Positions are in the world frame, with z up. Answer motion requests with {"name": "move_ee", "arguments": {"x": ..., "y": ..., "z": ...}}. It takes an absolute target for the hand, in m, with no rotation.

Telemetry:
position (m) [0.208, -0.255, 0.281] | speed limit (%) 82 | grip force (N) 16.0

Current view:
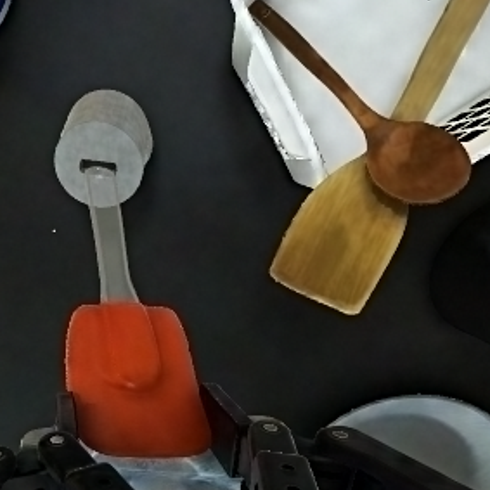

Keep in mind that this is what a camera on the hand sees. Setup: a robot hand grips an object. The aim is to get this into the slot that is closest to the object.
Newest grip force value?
16.0 N
